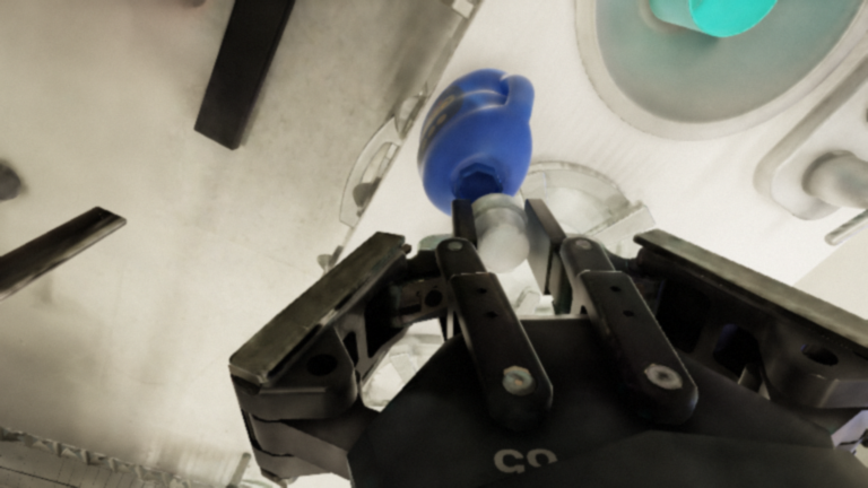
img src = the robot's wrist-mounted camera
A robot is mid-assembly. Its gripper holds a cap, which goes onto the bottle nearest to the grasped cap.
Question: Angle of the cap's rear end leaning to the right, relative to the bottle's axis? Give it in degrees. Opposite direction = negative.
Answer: 2

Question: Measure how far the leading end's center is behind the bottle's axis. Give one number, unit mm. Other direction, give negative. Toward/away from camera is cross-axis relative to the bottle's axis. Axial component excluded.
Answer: 12

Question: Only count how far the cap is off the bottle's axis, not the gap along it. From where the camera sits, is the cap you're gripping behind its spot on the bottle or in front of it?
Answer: Behind

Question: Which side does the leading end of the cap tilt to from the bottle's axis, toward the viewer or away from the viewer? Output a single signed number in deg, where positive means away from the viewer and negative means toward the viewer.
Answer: -3
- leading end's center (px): [494, 219]
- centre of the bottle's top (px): [478, 191]
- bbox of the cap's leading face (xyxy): [464, 192, 525, 245]
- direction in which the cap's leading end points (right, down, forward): [-0.02, -0.52, 0.85]
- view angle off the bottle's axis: 22°
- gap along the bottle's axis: 5 mm
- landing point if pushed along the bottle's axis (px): [493, 215]
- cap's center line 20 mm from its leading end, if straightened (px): [499, 243]
